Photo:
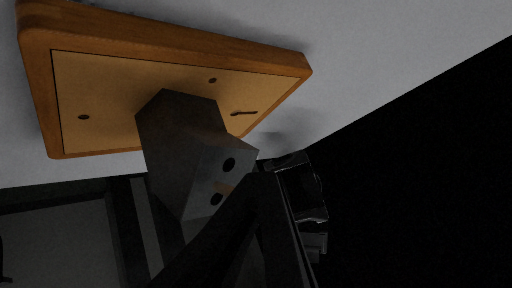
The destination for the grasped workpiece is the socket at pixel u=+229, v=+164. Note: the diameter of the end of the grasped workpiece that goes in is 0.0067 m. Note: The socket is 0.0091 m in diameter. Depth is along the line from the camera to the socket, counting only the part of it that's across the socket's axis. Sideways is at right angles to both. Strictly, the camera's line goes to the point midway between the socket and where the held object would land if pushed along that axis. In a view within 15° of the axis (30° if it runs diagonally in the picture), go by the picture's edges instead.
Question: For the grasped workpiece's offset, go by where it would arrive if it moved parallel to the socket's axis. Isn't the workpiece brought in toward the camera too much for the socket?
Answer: Yes

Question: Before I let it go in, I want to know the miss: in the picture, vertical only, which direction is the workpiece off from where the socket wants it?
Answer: Down

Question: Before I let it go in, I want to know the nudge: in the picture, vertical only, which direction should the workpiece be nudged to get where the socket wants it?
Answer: Up

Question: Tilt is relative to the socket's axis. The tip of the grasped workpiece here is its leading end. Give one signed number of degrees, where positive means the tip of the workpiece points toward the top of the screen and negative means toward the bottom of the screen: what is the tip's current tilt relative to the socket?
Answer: -11

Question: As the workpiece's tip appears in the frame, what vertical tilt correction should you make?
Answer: Tip tilted up
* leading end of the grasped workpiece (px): [215, 185]
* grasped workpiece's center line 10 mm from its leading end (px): [229, 191]
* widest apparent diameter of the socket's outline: 17 px
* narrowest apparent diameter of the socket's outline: 10 px
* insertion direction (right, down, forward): [-0.71, -0.38, 0.60]
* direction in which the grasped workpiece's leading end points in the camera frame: [-0.77, -0.18, 0.61]
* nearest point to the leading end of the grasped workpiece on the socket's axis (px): [236, 169]
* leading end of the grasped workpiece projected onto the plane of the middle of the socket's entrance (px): [208, 180]
